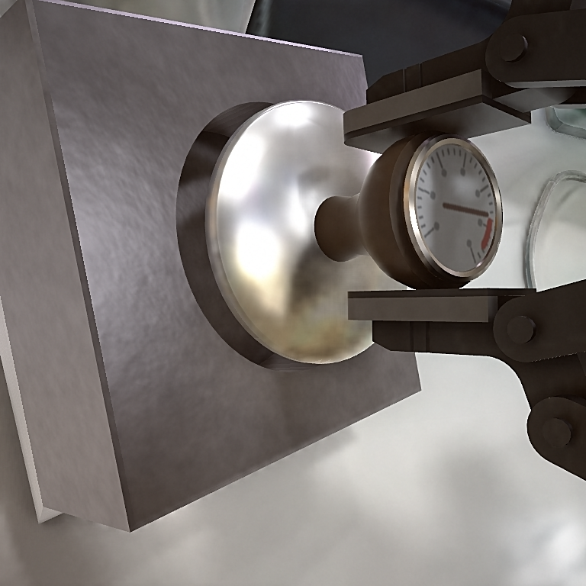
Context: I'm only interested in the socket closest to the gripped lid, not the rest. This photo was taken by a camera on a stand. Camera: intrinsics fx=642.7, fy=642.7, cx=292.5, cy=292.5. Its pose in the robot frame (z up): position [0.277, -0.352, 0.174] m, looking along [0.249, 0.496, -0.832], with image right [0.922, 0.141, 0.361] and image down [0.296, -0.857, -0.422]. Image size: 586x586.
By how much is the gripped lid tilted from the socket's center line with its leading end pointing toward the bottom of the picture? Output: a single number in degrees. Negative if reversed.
-1.9
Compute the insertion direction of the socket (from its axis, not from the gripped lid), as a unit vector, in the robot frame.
[-0.45, 0.16, -0.88]
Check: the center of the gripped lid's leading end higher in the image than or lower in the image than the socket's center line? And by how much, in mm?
0.9 mm lower
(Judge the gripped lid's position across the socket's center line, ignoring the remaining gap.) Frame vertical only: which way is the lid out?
Toward the bottom
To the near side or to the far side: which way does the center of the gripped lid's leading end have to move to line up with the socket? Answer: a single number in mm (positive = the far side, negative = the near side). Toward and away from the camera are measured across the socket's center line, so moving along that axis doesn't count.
-3.8
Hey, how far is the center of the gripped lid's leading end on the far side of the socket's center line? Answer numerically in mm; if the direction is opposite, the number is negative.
3.8
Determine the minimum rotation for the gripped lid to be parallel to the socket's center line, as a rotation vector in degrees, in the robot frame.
[-6, 5, 4]
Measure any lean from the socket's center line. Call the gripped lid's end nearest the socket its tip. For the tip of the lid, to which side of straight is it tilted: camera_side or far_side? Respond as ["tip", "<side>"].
["tip", "far_side"]
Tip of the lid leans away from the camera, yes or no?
Yes
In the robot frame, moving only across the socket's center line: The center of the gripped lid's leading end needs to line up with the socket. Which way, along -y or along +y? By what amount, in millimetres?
1.7 mm -y
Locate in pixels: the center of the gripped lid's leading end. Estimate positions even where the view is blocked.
[318, 232]
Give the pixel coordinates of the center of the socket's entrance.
[288, 236]
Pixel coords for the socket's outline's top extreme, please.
[257, 101]
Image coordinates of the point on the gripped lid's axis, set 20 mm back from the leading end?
[369, 223]
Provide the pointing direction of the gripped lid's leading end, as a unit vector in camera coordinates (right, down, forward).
[-0.61, 0.04, 0.79]
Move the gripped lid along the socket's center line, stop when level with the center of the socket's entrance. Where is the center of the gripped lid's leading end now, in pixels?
[297, 237]
